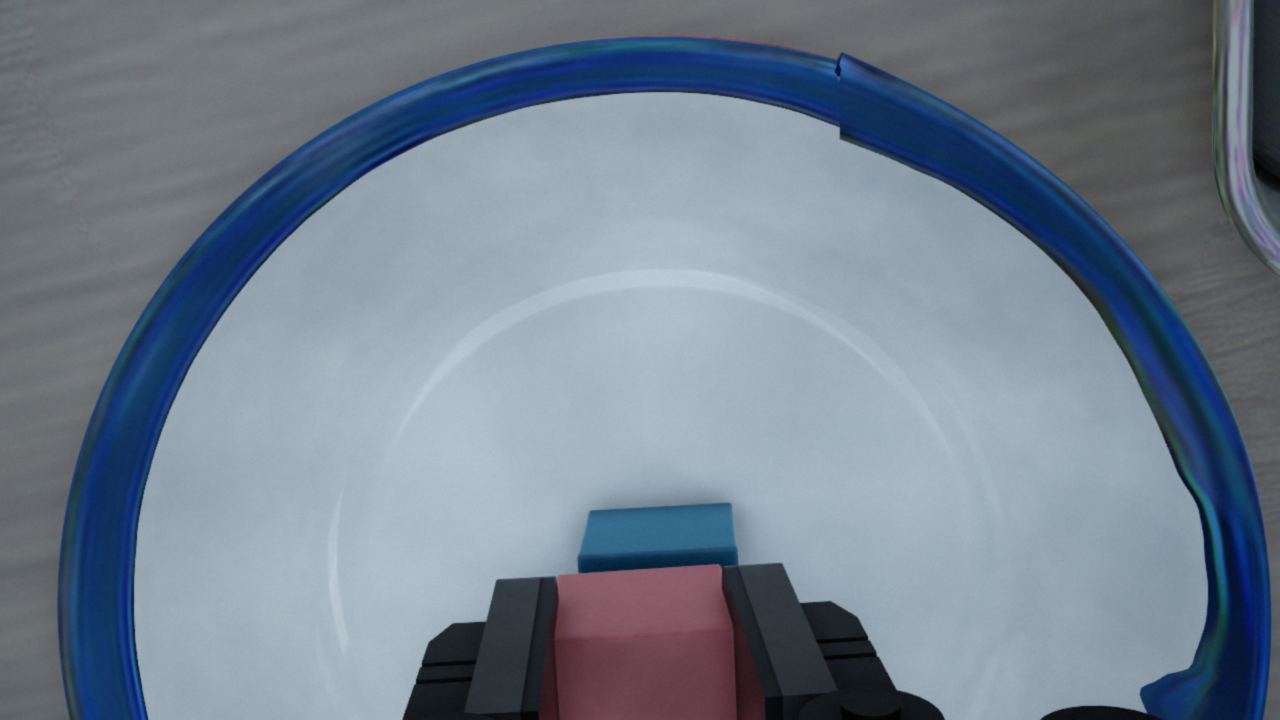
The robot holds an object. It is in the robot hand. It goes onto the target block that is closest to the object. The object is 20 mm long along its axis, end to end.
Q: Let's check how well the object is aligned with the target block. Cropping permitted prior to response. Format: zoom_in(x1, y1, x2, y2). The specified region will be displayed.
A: zoom_in(450, 360, 810, 720)
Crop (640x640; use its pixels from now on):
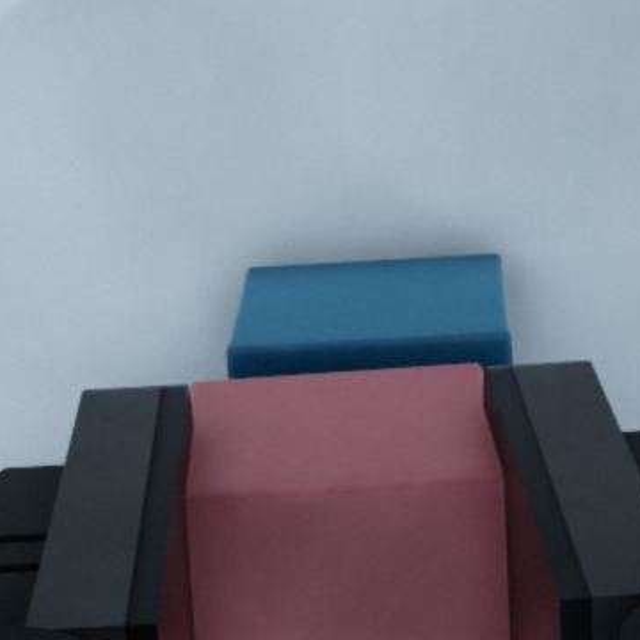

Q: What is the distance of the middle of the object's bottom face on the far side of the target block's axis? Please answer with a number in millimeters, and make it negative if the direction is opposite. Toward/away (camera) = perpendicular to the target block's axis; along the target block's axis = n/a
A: 1.0

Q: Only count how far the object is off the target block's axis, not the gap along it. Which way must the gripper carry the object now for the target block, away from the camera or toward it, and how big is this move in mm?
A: Toward the camera, 1.0 mm.

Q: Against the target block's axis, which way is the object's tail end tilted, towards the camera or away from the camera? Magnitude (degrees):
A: 0 deg

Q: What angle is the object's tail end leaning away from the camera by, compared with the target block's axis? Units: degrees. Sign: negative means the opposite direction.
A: 0

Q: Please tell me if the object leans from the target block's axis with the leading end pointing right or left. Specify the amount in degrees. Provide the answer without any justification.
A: 3 deg left

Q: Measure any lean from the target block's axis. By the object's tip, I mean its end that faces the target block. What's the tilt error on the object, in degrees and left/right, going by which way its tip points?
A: 3° left
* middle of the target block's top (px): x=377, y=477
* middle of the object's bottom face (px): x=343, y=505
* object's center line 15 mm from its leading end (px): x=349, y=598
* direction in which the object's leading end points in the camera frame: [-0.02, -0.19, 0.98]
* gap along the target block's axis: 3.0 mm
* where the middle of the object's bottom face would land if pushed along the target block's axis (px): x=345, y=488
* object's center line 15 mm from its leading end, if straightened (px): x=336, y=597
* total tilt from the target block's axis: 3 deg
